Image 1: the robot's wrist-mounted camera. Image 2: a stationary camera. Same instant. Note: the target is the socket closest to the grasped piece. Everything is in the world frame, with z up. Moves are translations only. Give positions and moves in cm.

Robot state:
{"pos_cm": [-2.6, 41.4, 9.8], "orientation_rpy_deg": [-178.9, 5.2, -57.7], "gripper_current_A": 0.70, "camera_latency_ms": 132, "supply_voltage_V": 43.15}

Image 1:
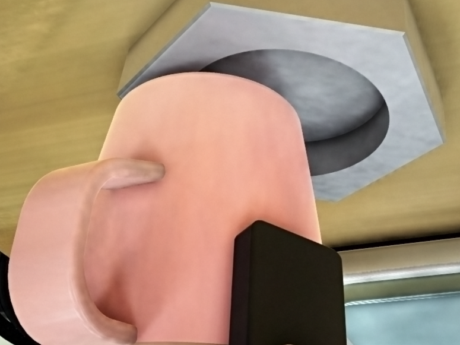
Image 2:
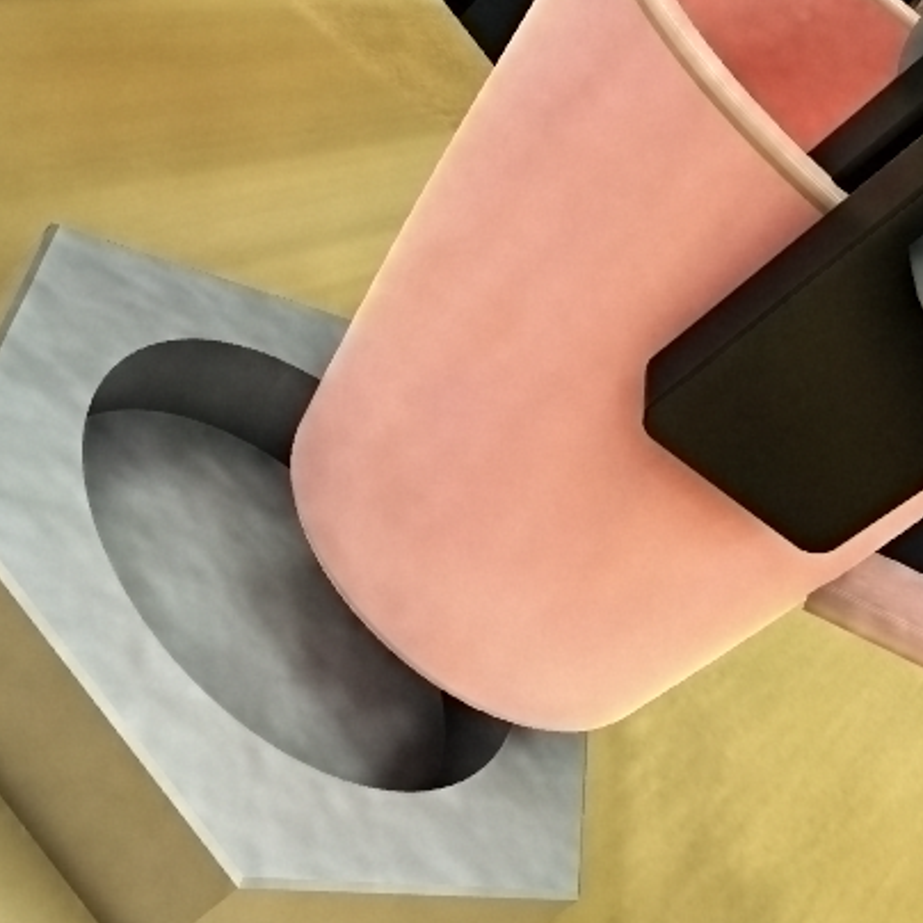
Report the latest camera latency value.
132 ms
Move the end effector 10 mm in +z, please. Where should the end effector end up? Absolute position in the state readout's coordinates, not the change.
[-2.6, 41.4, 10.8]
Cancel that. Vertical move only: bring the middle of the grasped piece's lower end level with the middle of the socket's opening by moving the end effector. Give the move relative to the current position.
[0.0, 0.0, -0.4]
